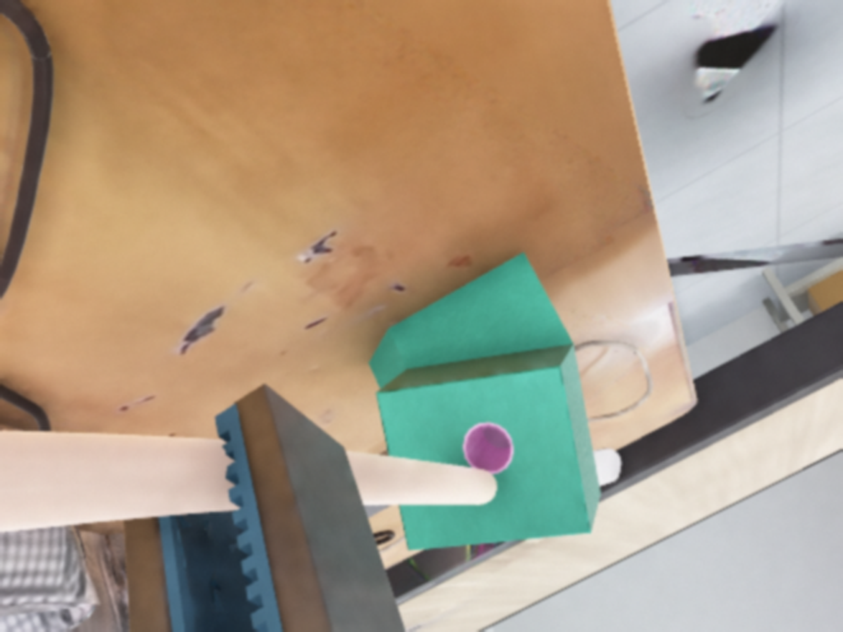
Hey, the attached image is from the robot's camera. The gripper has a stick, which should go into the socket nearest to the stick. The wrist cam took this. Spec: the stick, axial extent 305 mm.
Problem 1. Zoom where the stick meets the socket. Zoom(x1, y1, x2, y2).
zoom(370, 400, 560, 590)
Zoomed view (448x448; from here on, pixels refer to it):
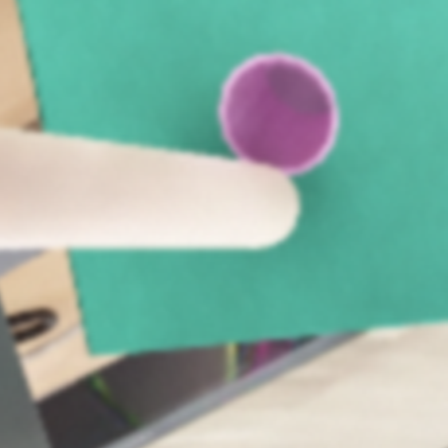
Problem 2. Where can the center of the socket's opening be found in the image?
(278,114)
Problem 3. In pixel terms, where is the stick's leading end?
(259,205)
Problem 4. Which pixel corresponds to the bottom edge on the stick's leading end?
(255,247)
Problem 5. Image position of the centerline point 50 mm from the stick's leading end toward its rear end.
(151,210)
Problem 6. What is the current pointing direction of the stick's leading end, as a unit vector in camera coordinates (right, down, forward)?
[0.30, 0.15, 0.94]
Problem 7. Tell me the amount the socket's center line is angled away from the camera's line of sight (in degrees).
20 deg
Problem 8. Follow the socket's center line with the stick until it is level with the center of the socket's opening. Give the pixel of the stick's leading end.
(275,179)
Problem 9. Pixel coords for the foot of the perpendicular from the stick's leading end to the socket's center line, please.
(262,138)
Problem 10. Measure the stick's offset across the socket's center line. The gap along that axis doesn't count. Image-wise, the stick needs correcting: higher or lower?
Higher
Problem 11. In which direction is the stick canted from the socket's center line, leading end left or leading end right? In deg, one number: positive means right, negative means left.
3
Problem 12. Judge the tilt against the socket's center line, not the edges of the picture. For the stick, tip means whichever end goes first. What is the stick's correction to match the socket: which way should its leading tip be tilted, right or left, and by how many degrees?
Left, 3 degrees
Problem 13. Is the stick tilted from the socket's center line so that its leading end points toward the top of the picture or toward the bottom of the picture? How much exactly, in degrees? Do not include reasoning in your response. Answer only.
down, 17 deg
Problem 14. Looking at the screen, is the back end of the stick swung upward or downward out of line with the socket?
upward
